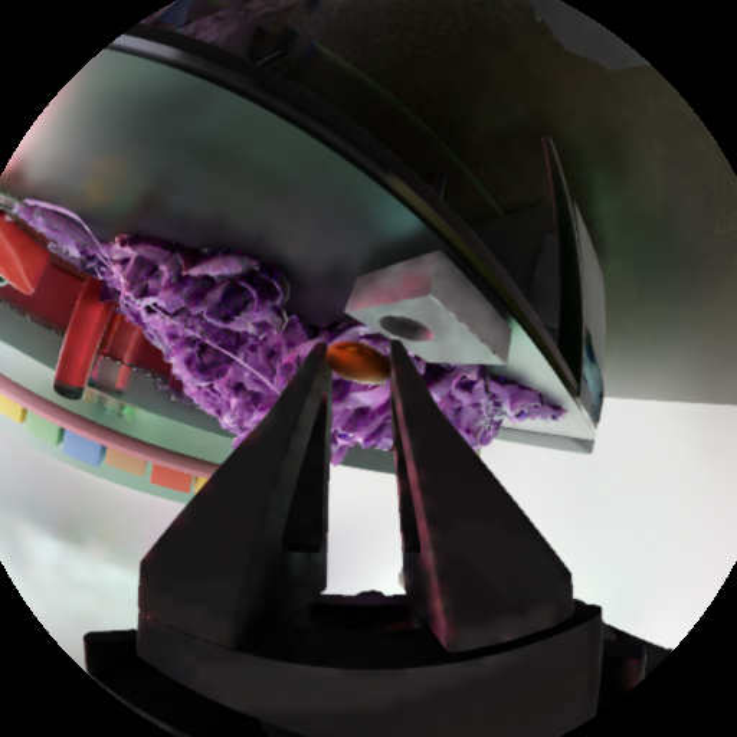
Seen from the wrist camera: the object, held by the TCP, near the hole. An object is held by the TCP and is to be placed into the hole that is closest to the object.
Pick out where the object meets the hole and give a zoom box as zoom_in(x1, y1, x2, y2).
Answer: zoom_in(220, 150, 520, 450)
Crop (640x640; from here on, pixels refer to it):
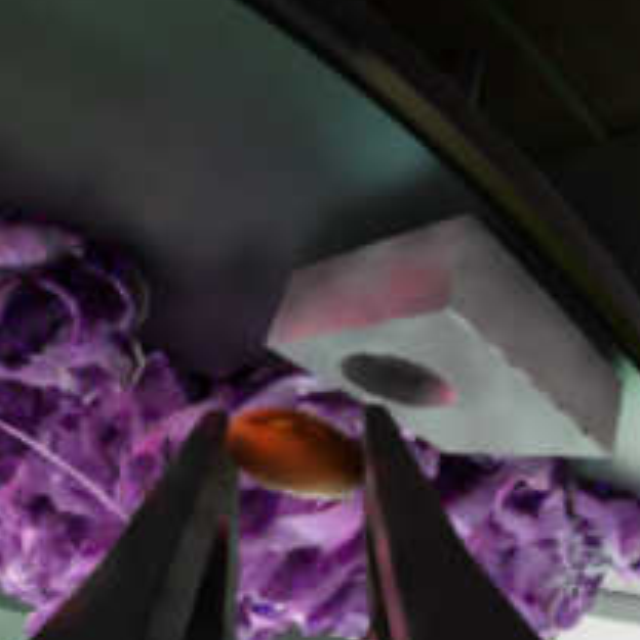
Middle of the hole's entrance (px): (396, 382)
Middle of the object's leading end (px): (308, 413)
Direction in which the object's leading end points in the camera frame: [0.26, -0.94, 0.22]
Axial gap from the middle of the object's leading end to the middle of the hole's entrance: 16.9 mm
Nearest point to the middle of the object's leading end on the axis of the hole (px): (372, 466)
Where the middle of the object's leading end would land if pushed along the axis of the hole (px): (340, 314)
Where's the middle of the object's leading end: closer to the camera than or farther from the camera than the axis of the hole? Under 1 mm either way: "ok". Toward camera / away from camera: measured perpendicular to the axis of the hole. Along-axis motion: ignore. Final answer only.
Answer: Closer
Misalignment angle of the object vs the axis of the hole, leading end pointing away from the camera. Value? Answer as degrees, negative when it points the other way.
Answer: 1
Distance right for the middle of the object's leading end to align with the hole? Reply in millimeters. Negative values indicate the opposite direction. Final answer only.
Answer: 12.5
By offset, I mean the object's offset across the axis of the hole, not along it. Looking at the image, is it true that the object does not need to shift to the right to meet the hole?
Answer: No
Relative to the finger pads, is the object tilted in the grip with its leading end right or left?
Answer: Right
